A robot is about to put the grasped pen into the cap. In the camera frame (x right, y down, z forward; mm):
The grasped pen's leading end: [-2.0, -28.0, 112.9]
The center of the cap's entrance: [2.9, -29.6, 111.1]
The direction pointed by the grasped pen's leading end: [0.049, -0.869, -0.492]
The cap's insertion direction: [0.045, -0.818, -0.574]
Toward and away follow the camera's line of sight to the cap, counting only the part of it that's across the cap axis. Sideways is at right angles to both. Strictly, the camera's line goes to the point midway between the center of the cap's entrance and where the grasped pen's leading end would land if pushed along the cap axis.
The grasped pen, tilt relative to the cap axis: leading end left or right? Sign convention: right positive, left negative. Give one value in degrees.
0
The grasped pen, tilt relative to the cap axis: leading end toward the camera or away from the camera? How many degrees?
Away, 6°
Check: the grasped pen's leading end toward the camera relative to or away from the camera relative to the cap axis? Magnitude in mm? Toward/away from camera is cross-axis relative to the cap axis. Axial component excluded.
Away, 0.4 mm
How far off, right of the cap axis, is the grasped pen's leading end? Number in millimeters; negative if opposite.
-4.9
